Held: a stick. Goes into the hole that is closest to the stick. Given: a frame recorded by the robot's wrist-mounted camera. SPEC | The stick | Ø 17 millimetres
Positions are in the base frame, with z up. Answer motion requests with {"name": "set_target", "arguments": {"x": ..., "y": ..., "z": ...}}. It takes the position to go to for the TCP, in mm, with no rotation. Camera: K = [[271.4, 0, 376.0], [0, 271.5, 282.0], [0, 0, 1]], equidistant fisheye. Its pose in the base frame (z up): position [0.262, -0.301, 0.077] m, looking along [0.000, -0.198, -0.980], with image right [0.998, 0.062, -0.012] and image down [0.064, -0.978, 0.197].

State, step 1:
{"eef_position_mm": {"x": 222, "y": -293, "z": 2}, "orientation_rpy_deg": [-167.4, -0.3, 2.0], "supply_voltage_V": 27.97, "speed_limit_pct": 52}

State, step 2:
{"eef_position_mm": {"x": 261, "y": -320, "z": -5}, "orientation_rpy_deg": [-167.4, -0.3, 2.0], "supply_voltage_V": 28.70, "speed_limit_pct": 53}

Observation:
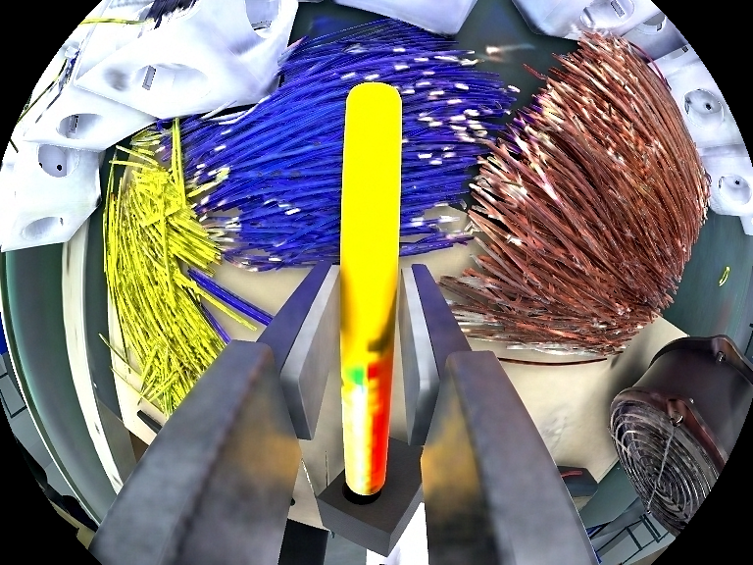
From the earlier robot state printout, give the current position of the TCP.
{"x": 261, "y": -320, "z": -5}

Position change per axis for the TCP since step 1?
{"x": 39, "y": -27, "z": -7}

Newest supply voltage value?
28.70 V
